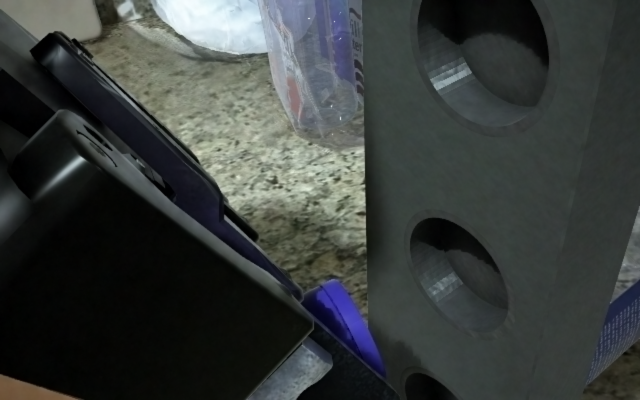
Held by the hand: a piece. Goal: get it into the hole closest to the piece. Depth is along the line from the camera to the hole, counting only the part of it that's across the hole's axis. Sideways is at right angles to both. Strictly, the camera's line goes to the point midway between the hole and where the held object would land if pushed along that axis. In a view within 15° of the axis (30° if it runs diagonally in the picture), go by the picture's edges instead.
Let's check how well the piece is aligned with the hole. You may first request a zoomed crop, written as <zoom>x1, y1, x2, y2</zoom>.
<zoom>220, 40, 580, 400</zoom>
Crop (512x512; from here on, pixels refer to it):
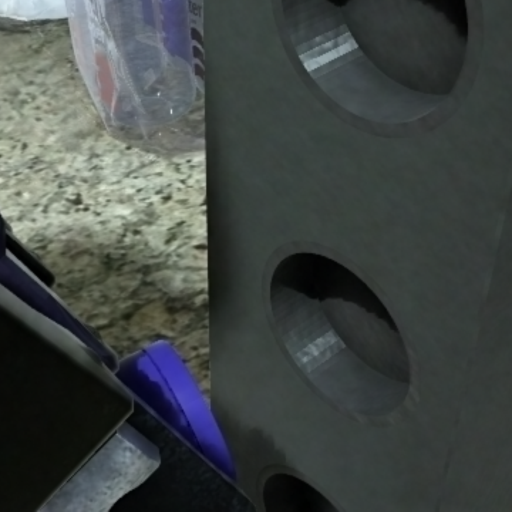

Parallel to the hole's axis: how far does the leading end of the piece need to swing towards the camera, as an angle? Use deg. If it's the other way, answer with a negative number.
-17

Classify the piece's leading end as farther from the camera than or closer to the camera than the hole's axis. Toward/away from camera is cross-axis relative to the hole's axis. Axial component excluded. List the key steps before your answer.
Leading end at (198, 413), hole at (335, 335)
Gap along the axis ≈ 31.1 mm
Pushed straight in, it lands at (318, 331)
Its miss has a component of 11.6 px farther from the camera
Scale that way ≈ 2.94 px/mm
Offset = 11.6 / 2.94 = 3.9 mm
Final answer: farther

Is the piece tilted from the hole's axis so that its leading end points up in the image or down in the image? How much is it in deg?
down, 7°
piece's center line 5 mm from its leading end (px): (173, 426)
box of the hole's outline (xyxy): [270, 252, 410, 416]
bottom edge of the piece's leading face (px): (236, 489)
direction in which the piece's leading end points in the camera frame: [0.89, -0.42, 0.17]
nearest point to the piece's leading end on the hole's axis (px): (213, 419)
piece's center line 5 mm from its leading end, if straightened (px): (176, 427)
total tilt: 18°
